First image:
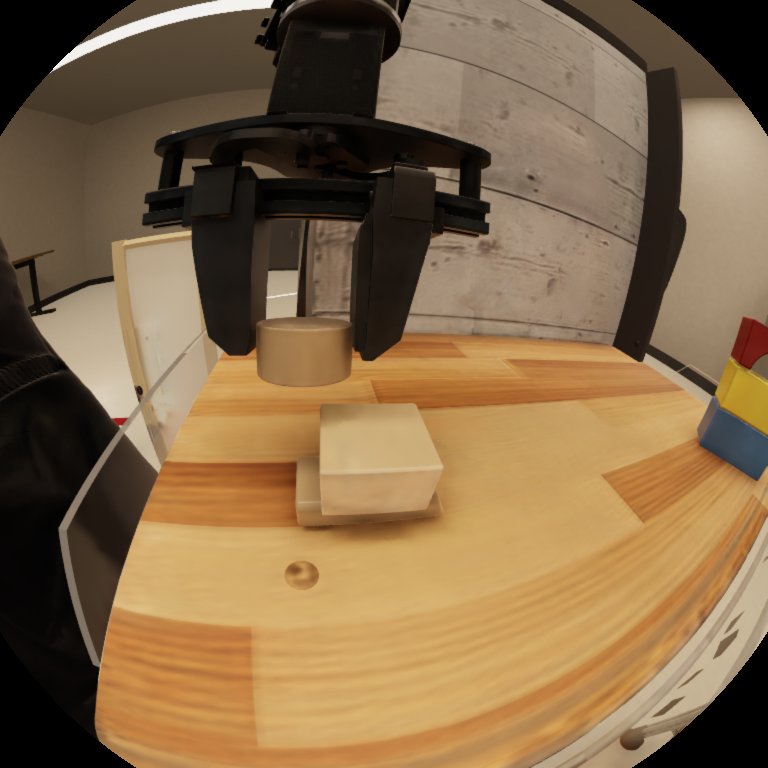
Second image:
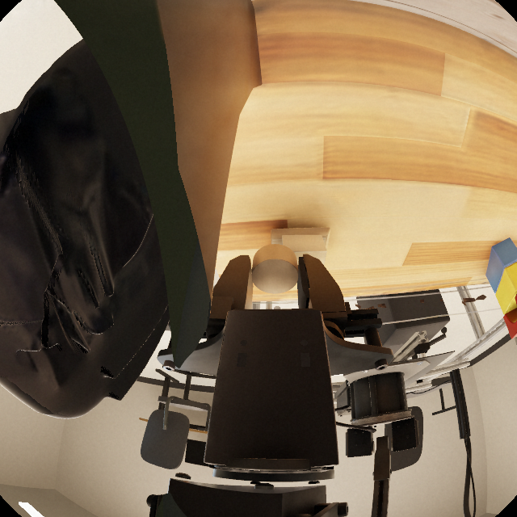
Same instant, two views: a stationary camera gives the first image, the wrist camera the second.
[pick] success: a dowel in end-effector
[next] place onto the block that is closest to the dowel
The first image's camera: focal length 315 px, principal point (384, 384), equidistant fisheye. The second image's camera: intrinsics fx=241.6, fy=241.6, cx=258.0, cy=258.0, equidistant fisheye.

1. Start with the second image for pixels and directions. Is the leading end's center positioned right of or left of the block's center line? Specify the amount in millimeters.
18 mm left

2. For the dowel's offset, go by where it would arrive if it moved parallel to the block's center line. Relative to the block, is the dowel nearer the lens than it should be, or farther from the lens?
Nearer

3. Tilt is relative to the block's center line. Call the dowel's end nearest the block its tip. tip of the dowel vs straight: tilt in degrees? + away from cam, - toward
+10°

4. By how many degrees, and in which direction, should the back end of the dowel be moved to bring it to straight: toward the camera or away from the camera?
10°, away from the camera
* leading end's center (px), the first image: (304, 372)
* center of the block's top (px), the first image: (375, 431)
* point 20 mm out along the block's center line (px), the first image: (382, 362)
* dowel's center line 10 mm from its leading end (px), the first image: (304, 338)
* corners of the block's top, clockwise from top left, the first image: (320, 402), (416, 401), (445, 467), (318, 472)
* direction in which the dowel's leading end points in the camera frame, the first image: [-0.07, 0.95, 0.30]
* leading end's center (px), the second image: (275, 261)
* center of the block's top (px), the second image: (303, 266)
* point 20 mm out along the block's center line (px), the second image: (305, 290)
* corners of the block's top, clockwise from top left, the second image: (282, 251), (327, 251), (321, 278), (281, 279)
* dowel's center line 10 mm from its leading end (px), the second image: (275, 272)
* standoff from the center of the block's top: 9 mm
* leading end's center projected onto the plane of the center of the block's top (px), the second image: (275, 250)
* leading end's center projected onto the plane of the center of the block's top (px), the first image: (305, 400)

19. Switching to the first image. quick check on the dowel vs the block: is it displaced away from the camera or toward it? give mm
away from the camera, 15 mm
